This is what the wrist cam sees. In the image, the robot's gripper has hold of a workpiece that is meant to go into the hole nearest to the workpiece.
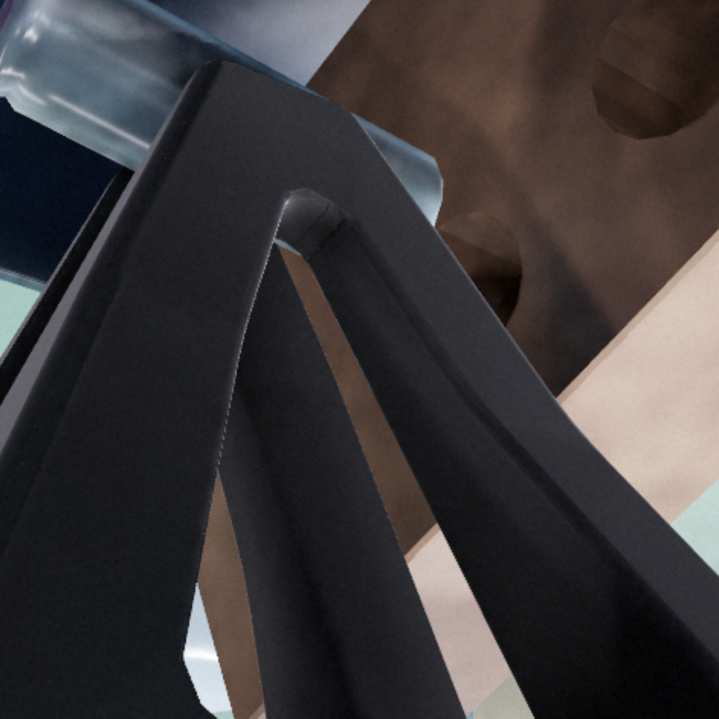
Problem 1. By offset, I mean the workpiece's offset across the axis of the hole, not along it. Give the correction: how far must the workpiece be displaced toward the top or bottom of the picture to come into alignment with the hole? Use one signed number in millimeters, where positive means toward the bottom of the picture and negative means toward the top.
+3.6 mm
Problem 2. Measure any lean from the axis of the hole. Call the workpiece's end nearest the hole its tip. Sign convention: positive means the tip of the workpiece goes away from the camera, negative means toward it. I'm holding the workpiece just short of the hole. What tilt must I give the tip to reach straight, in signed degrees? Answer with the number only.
14.3
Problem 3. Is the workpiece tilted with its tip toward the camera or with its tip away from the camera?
It's tilted 14.3° with its tip toward the camera.
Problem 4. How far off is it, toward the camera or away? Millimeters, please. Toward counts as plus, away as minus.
+8.4 mm
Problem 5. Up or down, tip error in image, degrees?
Down 3.4°
